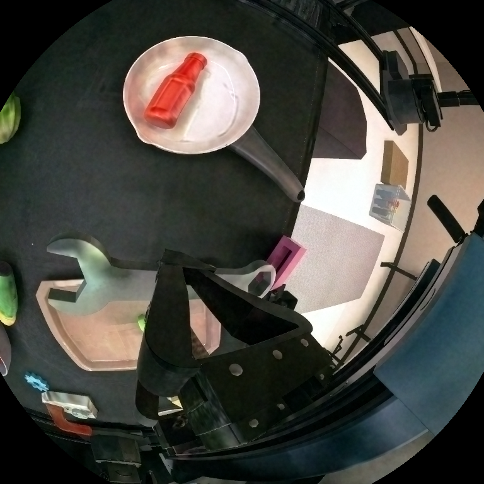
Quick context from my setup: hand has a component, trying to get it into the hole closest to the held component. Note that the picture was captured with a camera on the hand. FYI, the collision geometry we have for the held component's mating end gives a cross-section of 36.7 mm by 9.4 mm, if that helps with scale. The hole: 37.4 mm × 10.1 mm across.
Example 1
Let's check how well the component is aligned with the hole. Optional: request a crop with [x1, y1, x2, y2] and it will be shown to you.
[110, 210, 310, 410]
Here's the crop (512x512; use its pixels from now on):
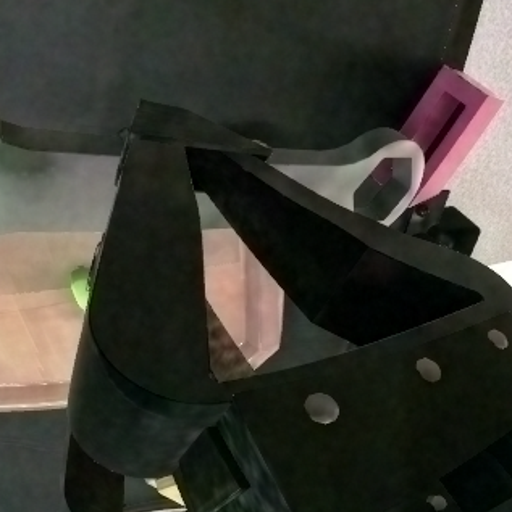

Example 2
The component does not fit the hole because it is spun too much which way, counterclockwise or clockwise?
counterclockwise

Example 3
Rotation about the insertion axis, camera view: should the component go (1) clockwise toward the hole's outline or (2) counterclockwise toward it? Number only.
1

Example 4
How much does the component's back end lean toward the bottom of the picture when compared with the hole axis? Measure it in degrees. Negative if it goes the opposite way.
-8

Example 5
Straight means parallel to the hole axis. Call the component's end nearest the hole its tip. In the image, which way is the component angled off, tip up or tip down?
Tip down

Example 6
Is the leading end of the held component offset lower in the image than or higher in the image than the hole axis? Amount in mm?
14.1 mm lower

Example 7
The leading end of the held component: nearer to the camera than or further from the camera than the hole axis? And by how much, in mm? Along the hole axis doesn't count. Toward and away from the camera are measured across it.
5.7 mm further

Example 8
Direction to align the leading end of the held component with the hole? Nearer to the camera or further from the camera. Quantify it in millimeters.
5.7 mm nearer

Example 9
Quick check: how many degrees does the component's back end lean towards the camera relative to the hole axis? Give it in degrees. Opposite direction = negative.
-16

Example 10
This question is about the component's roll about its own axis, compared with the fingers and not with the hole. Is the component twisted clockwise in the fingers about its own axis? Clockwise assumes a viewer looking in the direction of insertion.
No
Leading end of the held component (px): (408, 182)
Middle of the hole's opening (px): (427, 138)
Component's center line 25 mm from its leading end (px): (360, 184)
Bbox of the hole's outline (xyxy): [390, 90, 466, 185]
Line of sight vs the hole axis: 17°
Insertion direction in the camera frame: [0.46, 0.08, 0.88]
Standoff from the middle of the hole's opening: 14.9 mm
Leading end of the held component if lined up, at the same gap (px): (415, 140)
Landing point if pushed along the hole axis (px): (421, 178)
